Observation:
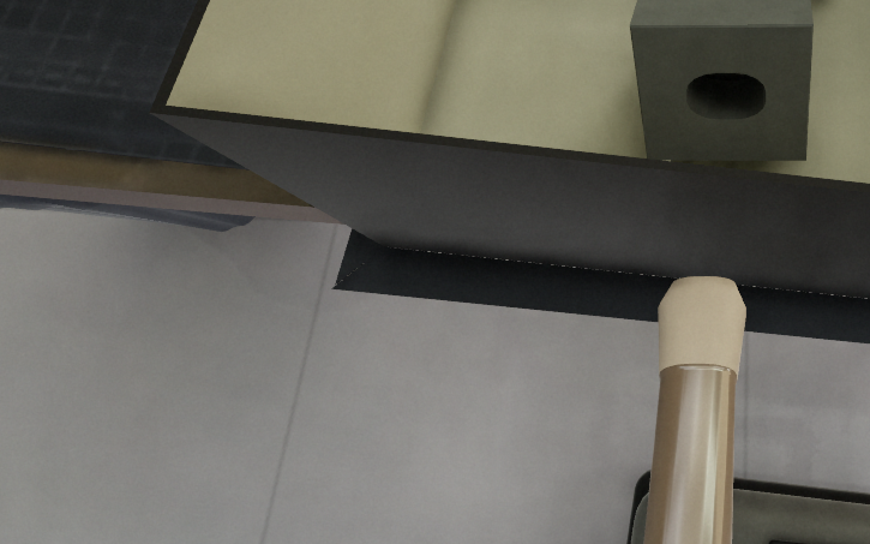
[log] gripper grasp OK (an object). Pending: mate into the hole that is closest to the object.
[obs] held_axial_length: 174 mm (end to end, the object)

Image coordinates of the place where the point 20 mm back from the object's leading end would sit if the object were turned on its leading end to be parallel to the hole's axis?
[696, 379]
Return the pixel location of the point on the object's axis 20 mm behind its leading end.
[698, 378]
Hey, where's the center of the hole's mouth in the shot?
[726, 96]
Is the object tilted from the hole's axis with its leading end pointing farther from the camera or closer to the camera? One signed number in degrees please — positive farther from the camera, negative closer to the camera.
1
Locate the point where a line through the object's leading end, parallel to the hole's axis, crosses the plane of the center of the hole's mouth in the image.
[721, 76]
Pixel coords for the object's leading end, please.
[703, 286]
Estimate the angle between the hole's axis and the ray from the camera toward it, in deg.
35
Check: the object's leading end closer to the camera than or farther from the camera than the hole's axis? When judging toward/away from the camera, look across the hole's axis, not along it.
closer
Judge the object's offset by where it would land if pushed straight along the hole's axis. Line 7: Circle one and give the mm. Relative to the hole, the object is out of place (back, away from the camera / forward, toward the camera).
Forward, toward the camera, 6.4 mm
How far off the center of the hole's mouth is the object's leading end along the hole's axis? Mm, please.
72.6 mm
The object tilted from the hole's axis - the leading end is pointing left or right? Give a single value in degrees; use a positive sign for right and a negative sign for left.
-1
